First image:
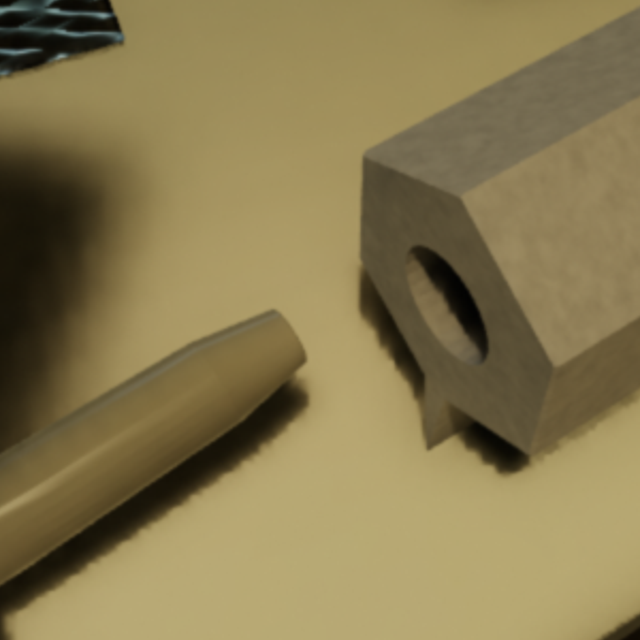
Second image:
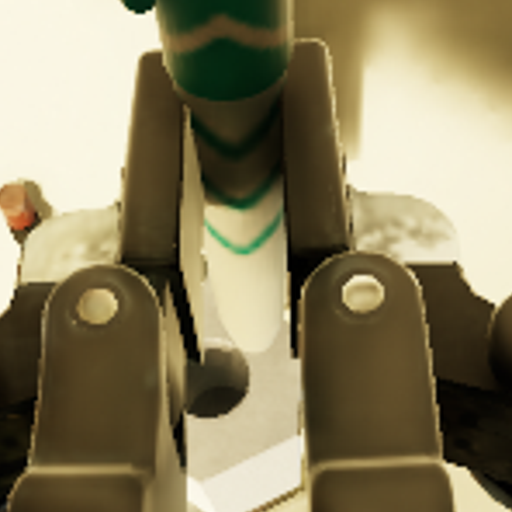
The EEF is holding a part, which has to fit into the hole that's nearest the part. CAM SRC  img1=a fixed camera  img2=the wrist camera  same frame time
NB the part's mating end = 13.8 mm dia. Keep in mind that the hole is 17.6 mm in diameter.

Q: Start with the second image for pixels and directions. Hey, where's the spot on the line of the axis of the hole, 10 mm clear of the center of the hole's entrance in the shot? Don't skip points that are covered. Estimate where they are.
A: (203, 364)
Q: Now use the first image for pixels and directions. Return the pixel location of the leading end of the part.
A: (290, 335)
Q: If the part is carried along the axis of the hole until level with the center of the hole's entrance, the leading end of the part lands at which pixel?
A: (398, 274)
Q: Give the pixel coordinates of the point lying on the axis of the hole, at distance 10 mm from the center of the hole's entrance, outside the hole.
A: (383, 342)
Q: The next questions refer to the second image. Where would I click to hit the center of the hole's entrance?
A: (208, 377)
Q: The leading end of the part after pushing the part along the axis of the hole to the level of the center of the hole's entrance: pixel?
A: (257, 359)
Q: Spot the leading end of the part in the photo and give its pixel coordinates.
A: (254, 333)
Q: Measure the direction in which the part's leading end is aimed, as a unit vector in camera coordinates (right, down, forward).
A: [0.08, 0.49, 0.87]
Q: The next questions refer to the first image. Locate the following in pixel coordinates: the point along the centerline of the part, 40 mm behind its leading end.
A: (29, 500)
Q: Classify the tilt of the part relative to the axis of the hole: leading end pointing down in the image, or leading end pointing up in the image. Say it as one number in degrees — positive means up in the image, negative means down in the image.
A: 3
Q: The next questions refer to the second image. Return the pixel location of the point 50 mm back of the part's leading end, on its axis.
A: (241, 196)
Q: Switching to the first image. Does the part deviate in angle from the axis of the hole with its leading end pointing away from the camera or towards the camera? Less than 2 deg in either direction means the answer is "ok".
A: Towards
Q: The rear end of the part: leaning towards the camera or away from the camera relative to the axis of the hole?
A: Away
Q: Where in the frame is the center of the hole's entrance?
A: (445, 306)
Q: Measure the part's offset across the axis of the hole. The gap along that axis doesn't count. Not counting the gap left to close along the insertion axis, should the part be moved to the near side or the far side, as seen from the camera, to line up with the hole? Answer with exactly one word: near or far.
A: near
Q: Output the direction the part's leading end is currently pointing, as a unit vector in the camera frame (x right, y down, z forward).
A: [0.83, -0.53, 0.19]
